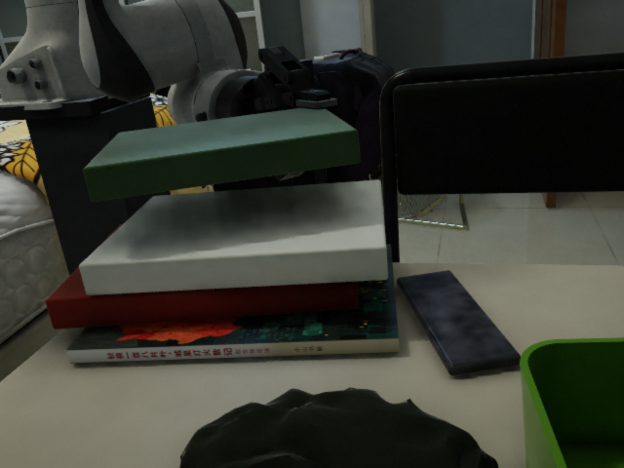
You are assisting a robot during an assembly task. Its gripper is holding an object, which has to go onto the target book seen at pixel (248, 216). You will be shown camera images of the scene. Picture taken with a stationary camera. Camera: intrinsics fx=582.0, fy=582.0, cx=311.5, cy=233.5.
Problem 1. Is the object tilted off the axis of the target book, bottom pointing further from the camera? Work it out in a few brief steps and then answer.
If it were straight, the object would be seen about 77° from end-on
It's seen about 78° from end-on
Its top leans 78 - 77 = 1° further from the camera, so its bottom points nearer to the camera
Final answer: no

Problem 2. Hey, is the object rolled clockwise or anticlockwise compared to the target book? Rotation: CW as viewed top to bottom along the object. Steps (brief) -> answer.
Across its bottom, its midline runs from (109, 177) to (339, 144)
Matched to the target book, that would run from (117, 170) to (342, 149)
So it's rolled about 14° anticlockwise
Final answer: anticlockwise

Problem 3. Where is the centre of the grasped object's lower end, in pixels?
(227, 160)

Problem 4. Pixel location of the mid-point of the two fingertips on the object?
(325, 121)

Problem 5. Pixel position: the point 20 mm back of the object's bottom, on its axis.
(223, 135)

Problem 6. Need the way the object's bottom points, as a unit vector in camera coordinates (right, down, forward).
[0.11, 0.93, 0.34]

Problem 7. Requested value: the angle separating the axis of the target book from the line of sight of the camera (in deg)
71 degrees

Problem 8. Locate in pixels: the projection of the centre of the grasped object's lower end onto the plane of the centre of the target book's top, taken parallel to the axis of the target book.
(234, 203)

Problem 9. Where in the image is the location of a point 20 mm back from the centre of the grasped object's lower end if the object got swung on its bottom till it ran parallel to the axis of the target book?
(223, 135)

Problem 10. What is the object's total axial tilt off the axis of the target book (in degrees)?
2 degrees
